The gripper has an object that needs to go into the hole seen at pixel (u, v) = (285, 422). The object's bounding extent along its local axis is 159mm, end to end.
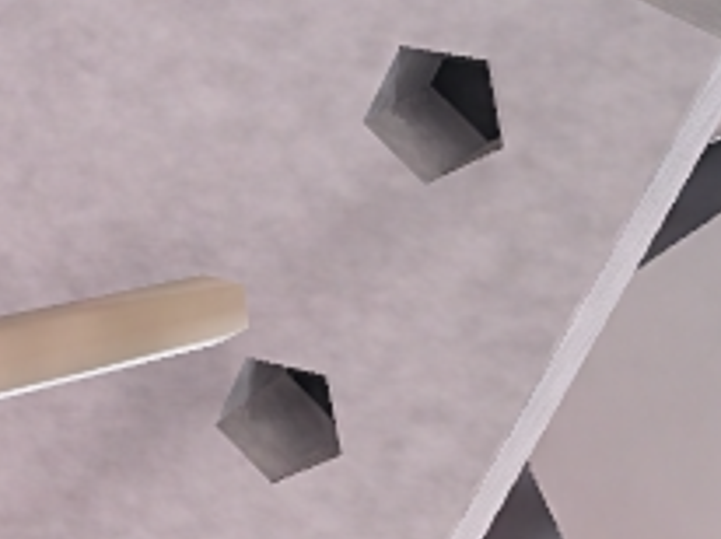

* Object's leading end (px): (231, 308)
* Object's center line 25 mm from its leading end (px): (39, 353)
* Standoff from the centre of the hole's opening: 8.7 mm
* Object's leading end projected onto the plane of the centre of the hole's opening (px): (280, 276)
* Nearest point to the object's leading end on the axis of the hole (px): (238, 459)

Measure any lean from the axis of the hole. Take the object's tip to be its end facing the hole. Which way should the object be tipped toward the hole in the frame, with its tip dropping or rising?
rising

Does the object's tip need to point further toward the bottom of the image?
No

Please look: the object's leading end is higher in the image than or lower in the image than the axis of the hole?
Higher

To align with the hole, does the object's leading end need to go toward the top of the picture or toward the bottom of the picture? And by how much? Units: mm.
Down, 10.4 mm

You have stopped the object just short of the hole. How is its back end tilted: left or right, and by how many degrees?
Left, 5°

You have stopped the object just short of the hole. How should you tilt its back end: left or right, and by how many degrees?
Right, 5°
